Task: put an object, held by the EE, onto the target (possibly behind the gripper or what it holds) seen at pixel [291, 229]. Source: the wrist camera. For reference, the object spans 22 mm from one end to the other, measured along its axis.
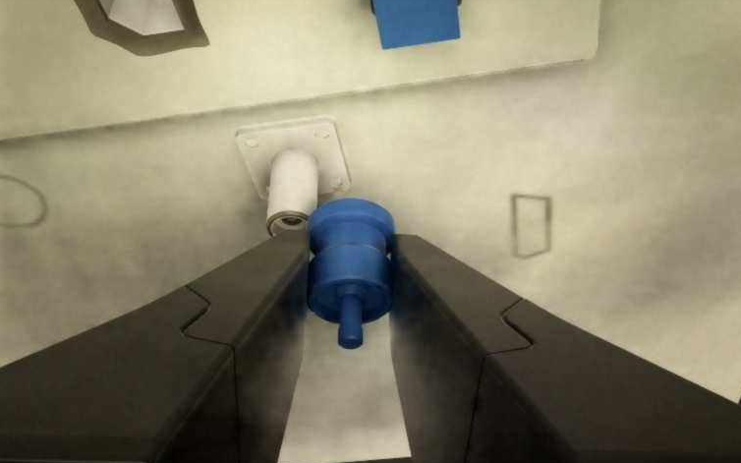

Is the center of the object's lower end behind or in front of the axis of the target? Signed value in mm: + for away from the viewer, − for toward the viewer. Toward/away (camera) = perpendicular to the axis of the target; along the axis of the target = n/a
-3.3
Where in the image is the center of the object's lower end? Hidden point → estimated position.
[350, 225]
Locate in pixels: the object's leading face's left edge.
[306, 224]
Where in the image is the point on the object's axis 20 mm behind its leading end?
[350, 330]
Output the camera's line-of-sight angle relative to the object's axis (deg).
51°
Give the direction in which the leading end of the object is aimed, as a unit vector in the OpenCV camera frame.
[-0.02, -0.78, 0.63]
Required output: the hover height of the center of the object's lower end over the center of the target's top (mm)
1.4 mm
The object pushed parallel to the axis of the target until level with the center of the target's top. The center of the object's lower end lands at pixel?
[350, 218]
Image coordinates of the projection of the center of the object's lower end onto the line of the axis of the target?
[290, 236]
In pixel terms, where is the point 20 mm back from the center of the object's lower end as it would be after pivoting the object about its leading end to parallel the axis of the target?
[350, 331]
